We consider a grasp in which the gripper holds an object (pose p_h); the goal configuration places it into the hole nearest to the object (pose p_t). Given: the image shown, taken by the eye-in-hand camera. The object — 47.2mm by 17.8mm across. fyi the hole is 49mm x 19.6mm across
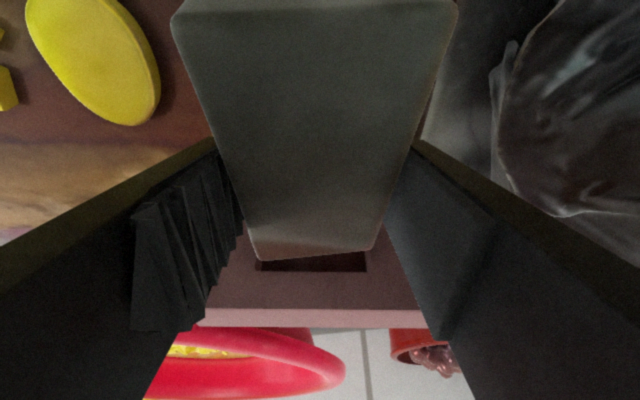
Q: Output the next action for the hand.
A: Swing the object's tail end 4 deg away from the camera, pivoting on its leading end. Roll it 7 deg clockwise, as seen from its tail end. Shift the object 3.1 mm toward the camera. Then slide it straight in.
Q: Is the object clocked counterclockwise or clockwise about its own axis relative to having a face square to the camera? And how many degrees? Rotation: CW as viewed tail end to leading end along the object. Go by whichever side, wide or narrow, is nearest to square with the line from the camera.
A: counterclockwise, 5 deg
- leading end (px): (313, 238)
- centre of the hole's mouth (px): (313, 250)
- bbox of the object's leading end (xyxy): [258, 217, 371, 263]
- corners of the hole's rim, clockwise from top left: (261, 231), (367, 232), (373, 272), (253, 271)
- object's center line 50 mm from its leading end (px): (313, 145)
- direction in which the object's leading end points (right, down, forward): [-0.02, 0.63, 0.78]
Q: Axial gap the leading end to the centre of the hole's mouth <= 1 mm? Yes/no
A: no
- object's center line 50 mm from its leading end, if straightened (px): (312, 137)
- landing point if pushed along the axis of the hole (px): (313, 244)
